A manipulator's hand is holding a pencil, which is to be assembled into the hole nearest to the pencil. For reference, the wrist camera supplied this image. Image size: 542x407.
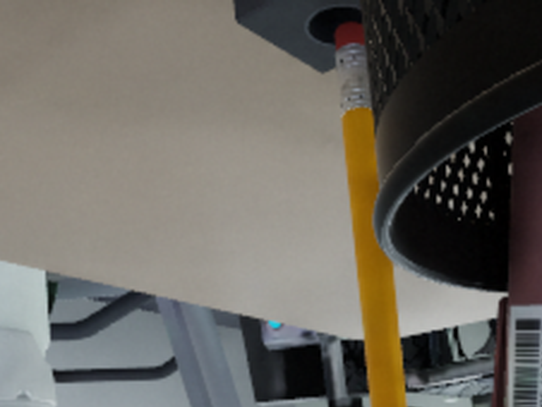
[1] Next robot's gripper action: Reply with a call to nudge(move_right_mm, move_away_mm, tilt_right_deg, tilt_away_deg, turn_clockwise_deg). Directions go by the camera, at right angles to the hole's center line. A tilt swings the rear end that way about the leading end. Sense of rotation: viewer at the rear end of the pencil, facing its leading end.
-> nudge(-2.0, 0.8, 1, 4, 0)
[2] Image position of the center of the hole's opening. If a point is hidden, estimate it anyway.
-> [340, 26]
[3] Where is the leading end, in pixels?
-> [351, 31]
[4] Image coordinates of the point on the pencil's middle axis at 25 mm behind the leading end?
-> [364, 159]
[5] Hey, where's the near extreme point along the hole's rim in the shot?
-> [337, 6]
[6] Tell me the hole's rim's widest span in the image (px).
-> 64
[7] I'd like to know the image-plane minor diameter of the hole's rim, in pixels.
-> 38
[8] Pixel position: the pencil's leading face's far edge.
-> [352, 41]
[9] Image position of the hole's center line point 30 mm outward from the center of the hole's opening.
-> [357, 183]
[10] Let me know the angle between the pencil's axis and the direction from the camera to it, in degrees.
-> 58
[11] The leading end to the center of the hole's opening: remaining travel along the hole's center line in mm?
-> 1 mm
